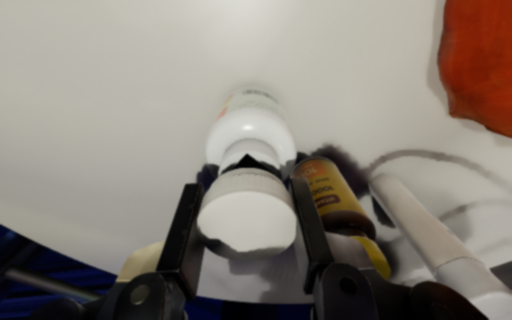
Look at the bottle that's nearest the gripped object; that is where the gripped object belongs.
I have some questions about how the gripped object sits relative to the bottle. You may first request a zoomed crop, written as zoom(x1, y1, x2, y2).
zoom(160, 120, 310, 270)
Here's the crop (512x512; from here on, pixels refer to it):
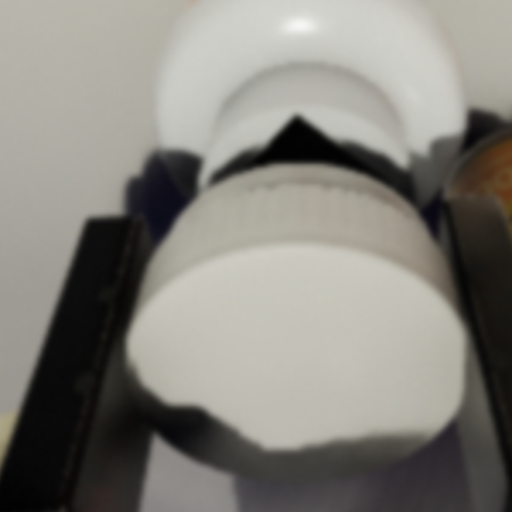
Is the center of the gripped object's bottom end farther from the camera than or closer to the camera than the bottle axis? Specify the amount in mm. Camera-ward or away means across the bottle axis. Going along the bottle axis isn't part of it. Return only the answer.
3.2 mm farther
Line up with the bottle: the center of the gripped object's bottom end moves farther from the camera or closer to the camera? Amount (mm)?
3.2 mm closer
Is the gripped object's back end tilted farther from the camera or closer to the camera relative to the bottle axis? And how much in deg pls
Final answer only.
0.9 deg farther
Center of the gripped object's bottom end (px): (300, 277)
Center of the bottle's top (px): (306, 202)
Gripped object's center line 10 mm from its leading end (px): (299, 334)
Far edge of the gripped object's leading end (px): (296, 369)
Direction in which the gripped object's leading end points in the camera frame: [-0.02, -0.52, 0.85]
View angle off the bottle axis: 35.9 deg
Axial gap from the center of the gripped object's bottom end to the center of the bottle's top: 12.6 mm
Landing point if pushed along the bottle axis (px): (302, 219)
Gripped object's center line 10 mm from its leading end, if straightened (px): (297, 333)
